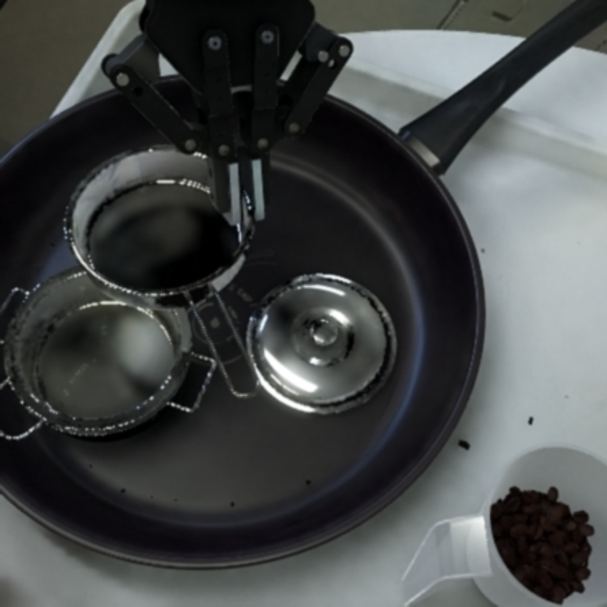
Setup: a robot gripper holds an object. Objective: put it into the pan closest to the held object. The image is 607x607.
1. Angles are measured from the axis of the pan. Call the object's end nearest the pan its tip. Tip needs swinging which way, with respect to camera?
Away from the camera.
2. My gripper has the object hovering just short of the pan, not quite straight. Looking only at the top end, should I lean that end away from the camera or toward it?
Toward the camera.
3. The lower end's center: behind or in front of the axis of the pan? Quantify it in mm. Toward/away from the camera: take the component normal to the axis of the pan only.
Behind, 14.3 mm
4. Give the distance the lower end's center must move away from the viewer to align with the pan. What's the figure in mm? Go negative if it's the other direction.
-14.3
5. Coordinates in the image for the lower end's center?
(165, 242)
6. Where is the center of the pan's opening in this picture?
(216, 284)
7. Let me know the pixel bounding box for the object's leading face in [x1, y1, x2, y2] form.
[83, 180, 245, 310]
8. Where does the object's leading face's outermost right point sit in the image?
(244, 233)
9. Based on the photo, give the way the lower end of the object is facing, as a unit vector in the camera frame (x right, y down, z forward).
[-0.08, 0.56, 0.82]
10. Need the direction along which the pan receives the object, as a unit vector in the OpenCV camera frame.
[-0.10, 0.47, 0.88]
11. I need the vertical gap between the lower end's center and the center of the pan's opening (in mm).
29.9 mm
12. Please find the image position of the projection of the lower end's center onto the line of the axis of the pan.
(214, 260)
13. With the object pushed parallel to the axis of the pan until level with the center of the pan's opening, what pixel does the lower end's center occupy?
(169, 267)
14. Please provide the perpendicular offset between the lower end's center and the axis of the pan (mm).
28.9 mm
